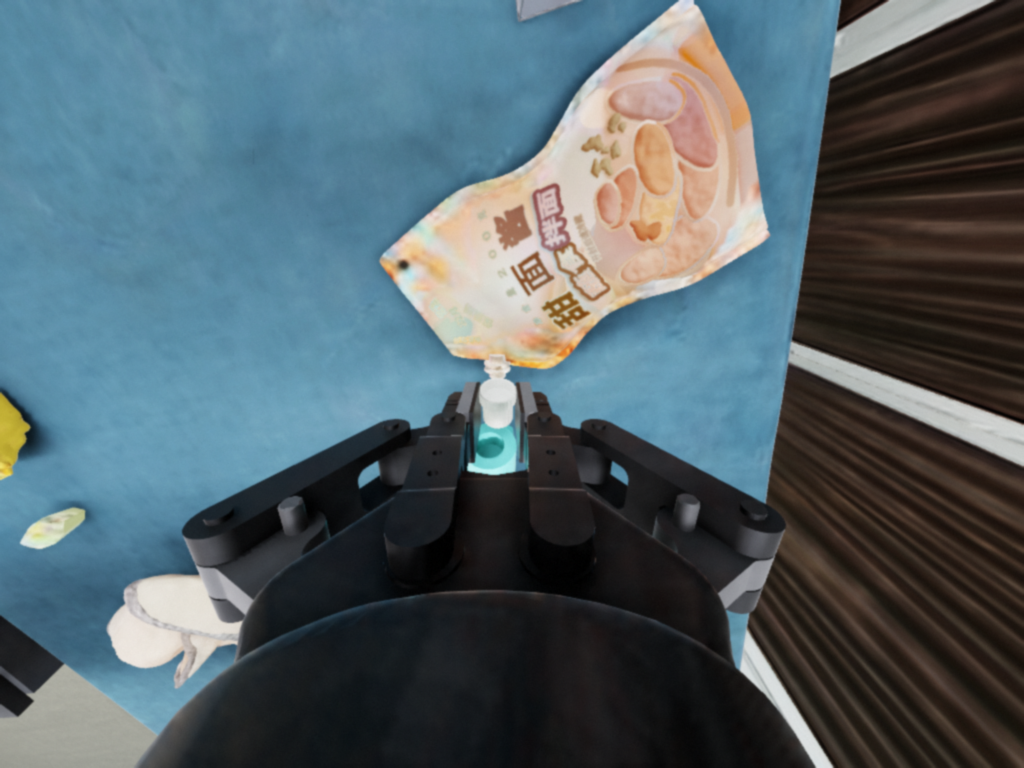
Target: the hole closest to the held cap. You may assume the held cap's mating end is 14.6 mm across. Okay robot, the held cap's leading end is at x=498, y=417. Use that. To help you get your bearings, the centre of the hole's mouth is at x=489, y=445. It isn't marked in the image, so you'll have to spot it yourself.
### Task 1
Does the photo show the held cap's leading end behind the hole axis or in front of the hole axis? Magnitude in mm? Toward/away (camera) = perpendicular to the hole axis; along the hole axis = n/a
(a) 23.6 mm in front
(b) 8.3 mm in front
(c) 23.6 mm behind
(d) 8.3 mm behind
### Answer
d

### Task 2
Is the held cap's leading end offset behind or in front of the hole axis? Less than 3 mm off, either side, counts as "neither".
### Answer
behind

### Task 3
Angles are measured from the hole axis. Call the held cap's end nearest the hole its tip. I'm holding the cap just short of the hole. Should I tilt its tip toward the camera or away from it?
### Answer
Away from the camera.

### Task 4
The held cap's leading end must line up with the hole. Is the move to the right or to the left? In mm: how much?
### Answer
left, 4.9 mm

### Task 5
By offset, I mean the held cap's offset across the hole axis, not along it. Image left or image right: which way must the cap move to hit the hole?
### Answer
Image left

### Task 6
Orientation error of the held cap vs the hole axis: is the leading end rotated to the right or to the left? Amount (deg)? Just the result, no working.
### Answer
0 degrees

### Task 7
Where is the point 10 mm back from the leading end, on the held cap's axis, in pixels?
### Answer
x=497, y=403

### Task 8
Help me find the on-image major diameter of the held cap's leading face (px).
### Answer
29 px

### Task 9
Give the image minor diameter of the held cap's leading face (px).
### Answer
22 px

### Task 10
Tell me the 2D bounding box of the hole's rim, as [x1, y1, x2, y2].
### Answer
[474, 432, 504, 458]

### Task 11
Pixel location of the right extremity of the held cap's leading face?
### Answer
x=512, y=417

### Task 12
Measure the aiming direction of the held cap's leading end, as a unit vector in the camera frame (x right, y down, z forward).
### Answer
[-0.02, 0.74, 0.67]

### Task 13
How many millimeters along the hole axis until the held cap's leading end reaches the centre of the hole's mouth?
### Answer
11.5 mm

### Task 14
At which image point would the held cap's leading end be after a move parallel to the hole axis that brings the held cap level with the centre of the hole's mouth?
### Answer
x=498, y=430
